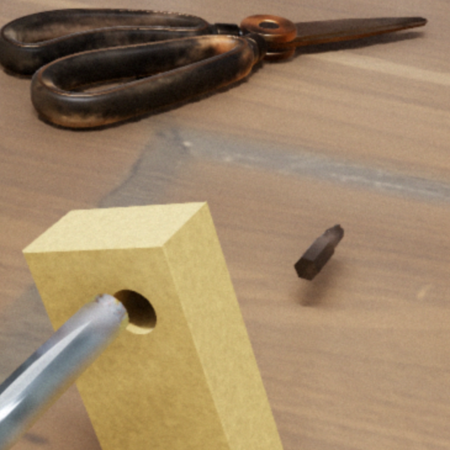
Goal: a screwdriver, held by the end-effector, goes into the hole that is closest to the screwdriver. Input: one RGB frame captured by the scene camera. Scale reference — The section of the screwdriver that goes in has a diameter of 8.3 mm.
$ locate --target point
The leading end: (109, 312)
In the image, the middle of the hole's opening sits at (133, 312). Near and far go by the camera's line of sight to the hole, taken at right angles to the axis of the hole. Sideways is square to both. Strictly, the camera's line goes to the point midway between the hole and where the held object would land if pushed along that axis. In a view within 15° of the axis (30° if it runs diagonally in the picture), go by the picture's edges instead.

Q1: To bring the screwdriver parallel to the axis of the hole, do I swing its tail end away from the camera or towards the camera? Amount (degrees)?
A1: 1° towards
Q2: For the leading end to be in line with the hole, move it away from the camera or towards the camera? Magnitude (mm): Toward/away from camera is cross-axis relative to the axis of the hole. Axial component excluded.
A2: 2 mm away
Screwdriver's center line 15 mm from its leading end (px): (63, 358)
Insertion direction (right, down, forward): [0.37, -0.52, 0.77]
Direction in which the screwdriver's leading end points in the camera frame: [0.37, -0.52, 0.77]
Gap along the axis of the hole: 7 mm
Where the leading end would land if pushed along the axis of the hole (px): (127, 293)
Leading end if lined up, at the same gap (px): (114, 331)
